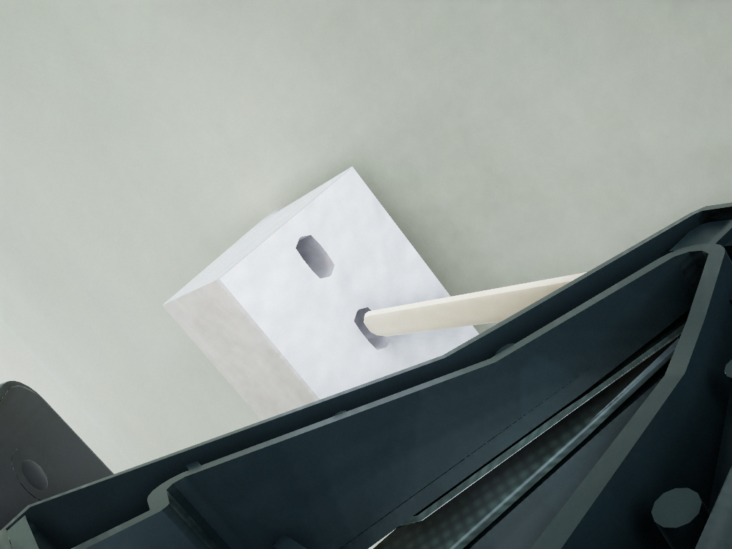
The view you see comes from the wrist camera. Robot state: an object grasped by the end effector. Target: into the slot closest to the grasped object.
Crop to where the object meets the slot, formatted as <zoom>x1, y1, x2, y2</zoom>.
<zoom>320, 270, 490, 440</zoom>
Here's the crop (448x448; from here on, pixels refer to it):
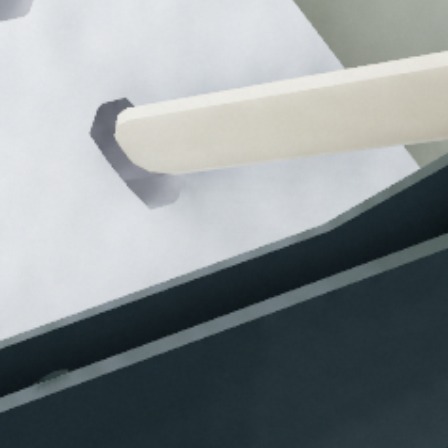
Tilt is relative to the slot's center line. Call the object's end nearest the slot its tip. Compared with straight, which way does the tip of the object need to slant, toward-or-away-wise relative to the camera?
Away from the camera
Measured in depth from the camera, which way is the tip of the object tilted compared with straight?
Toward the camera
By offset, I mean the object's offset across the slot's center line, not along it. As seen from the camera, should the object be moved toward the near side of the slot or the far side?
far
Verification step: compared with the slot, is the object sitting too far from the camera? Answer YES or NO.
NO
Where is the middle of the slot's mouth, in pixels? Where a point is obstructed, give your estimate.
(138, 153)
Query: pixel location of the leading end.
(125, 145)
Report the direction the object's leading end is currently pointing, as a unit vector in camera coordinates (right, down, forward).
[-0.61, 0.15, 0.77]
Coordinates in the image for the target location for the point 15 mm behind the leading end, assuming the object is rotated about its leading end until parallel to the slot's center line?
(233, 129)
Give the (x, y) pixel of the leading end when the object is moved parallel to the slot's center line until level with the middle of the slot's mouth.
(114, 147)
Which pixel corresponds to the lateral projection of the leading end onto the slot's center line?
(149, 151)
